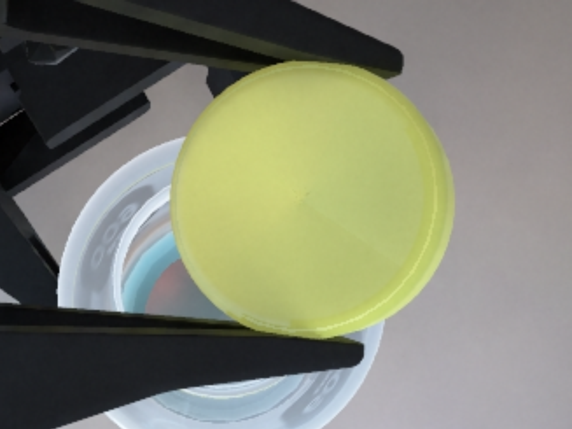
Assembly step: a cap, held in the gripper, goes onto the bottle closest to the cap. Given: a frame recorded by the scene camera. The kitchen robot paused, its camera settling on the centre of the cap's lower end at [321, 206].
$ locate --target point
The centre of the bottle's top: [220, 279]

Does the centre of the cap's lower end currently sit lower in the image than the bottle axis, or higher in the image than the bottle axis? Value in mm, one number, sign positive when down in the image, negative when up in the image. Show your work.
Lower end at [321, 206], bottle at [220, 279]
Gap along the axis ≈ 11.1 mm
Pushed straight on, it lands at [316, 215]
Its miss has a component of 63.7 px up in the image
Scale that way ≈ 5.86 px/mm
Offset = 63.7 / 5.86 = 10.9 mm
Final answer: -10.9
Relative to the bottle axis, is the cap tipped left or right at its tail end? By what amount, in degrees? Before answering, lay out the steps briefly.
Lower end at [321, 206]
10 mm back along its center line: [310, 202]
If it were straight, that would be at [327, 197]
The difference has a component of 16.4 px left
At about 6.59 px/mm, that's 16.4 / 6.59 = 2.5 mm
Its tail end leans asin(2.5 / 10) = 14° that way, so its lower end points right
Final answer: Left, 14 degrees
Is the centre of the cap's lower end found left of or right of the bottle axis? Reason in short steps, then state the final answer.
Lower end at [321, 206], bottle at [220, 279]
Gap along the axis ≈ 11.1 mm
Pushed straight on, it lands at [316, 215]
Its miss has a component of 95.9 px right
Scale that way ≈ 5.9 px/mm
Offset = 95.9 / 5.9 = 16.3 mm
Final answer: Right
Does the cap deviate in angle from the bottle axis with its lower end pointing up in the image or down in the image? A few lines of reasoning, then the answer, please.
Lower end at [321, 206]
10 mm back along its center line: [310, 202]
If it were straight, that would be at [327, 197]
The difference has a component of 4.7 px down in the image
At about 6.51 px/mm, that's 4.7 / 6.51 = 0.7 mm
Its tail end leans asin(0.7 / 10) = 4° that way, so its lower end points up in the image
Final answer: Up
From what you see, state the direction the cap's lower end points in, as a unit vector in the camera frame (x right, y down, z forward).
[0.32, -0.04, 0.94]
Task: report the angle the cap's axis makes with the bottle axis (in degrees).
15 degrees
